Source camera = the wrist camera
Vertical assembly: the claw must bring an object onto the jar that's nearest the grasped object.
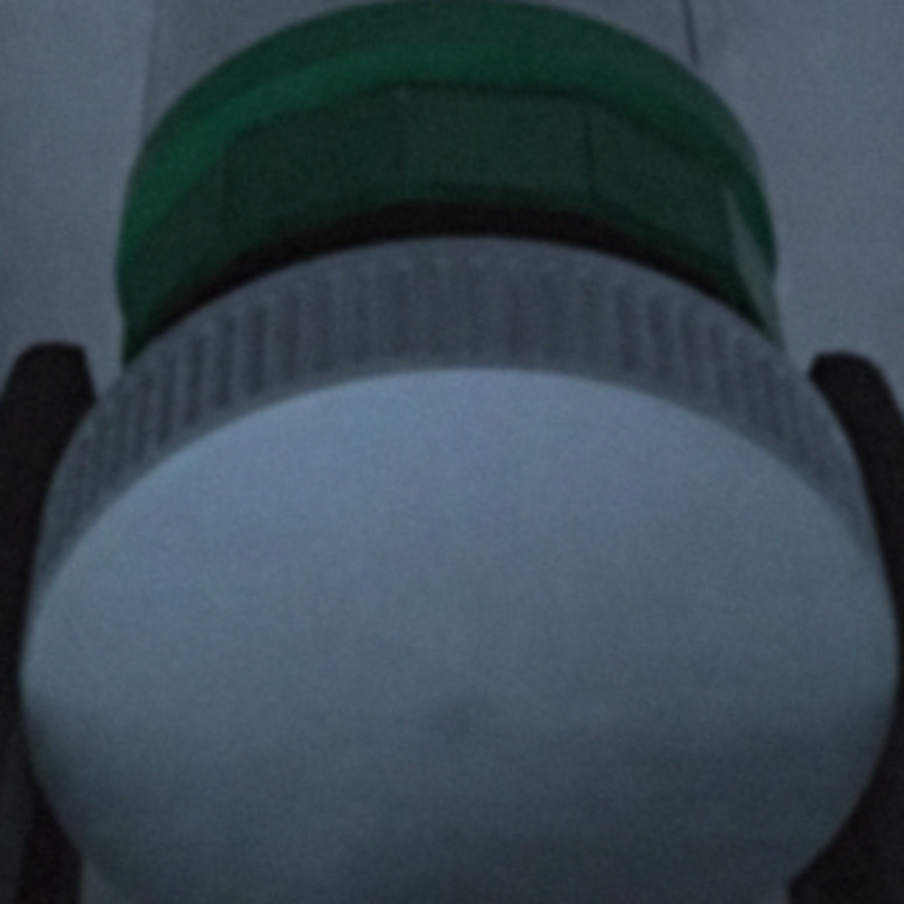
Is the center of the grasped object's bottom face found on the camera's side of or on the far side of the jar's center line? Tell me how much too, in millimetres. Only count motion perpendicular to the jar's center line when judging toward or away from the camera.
1.7 mm to the far side
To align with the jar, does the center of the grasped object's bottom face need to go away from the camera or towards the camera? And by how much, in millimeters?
1.7 mm towards
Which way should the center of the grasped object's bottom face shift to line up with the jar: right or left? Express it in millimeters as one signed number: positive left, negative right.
0.0
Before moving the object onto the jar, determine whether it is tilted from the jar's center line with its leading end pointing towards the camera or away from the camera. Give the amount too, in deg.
13 degrees away
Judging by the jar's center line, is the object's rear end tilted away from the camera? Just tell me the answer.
no
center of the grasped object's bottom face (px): (458, 581)
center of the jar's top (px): (452, 413)
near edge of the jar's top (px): (445, 175)
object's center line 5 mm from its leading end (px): (461, 654)
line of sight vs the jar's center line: 52 degrees
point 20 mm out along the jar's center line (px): (463, 759)
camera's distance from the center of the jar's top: 11.5 cm
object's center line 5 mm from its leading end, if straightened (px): (461, 669)
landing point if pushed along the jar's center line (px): (453, 432)
